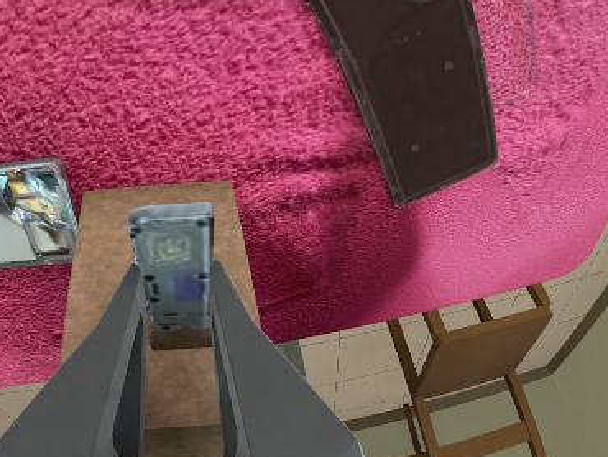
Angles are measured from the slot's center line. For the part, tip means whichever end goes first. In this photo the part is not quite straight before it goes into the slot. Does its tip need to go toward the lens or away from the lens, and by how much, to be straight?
Toward the lens, 7.9°
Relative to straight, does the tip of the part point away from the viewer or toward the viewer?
away
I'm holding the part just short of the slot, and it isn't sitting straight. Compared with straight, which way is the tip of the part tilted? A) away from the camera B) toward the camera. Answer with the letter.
A
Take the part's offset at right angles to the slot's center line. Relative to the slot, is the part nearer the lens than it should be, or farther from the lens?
Farther
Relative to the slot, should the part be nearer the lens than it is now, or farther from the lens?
Nearer
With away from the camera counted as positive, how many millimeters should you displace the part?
-2.4 mm
